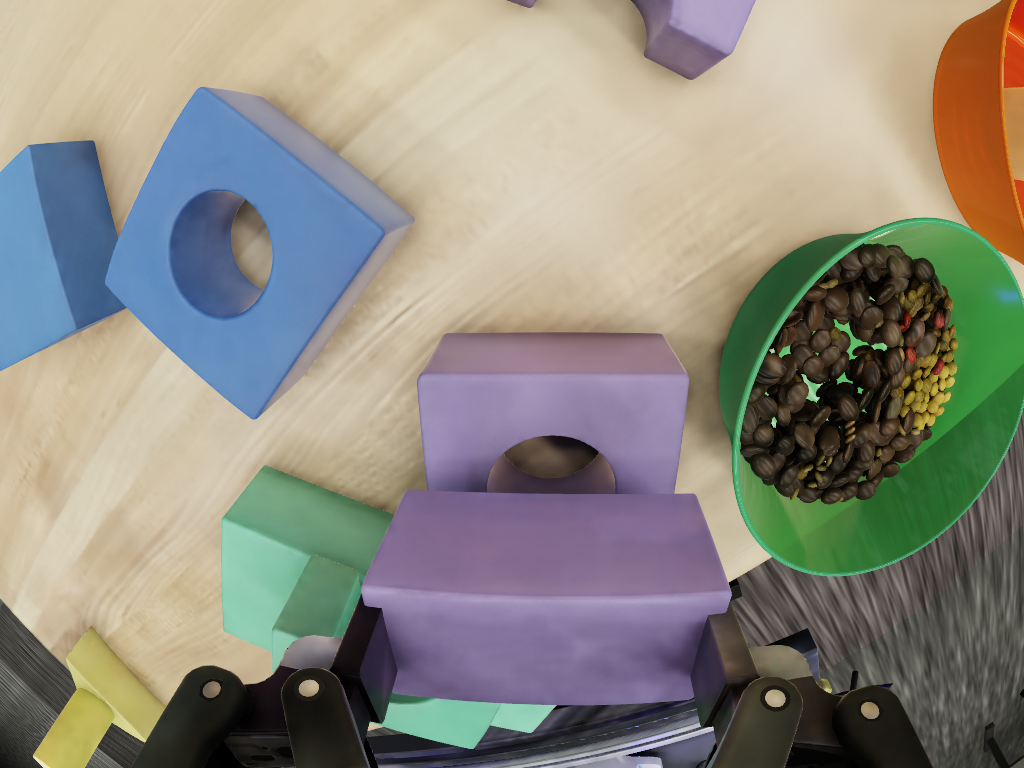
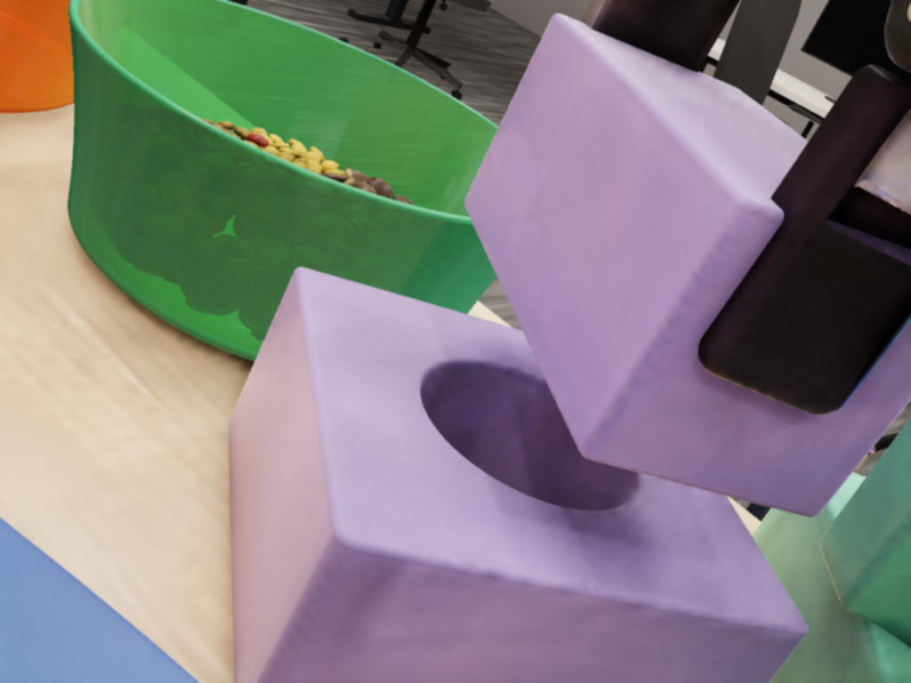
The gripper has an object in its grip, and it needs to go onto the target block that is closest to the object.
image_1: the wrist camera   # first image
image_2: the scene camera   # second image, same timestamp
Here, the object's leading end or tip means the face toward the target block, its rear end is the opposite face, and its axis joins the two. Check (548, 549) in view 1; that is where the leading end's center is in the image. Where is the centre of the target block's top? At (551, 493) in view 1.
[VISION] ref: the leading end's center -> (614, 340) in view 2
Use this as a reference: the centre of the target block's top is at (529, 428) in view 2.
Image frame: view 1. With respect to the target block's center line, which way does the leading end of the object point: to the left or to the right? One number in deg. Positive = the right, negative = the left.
1
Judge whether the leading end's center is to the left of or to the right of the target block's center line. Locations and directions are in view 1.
Left
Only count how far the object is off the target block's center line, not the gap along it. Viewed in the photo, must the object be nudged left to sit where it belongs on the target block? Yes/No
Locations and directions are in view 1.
No
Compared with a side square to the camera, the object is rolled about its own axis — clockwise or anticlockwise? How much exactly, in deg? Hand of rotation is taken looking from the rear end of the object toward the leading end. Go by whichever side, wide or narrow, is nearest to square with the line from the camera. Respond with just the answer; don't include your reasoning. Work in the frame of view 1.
0°
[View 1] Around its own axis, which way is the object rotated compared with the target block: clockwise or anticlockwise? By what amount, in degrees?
0°
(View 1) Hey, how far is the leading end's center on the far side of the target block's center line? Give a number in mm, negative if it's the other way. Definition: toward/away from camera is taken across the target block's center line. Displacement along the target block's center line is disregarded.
5.4
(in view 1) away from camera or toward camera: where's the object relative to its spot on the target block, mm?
away from camera, 5.4 mm
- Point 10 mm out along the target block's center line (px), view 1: (551, 512)
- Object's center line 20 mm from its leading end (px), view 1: (547, 601)
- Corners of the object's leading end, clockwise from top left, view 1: (403, 487), (696, 490), (675, 596), (420, 592)
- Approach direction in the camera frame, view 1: [0.06, -0.38, 0.92]
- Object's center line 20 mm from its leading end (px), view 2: (676, 232)
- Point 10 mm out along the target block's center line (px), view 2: (556, 380)
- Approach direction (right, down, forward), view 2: [-0.40, 0.82, 0.41]
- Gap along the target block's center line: 20.0 mm
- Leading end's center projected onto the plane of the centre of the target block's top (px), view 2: (558, 438)
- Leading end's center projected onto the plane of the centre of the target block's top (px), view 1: (549, 507)
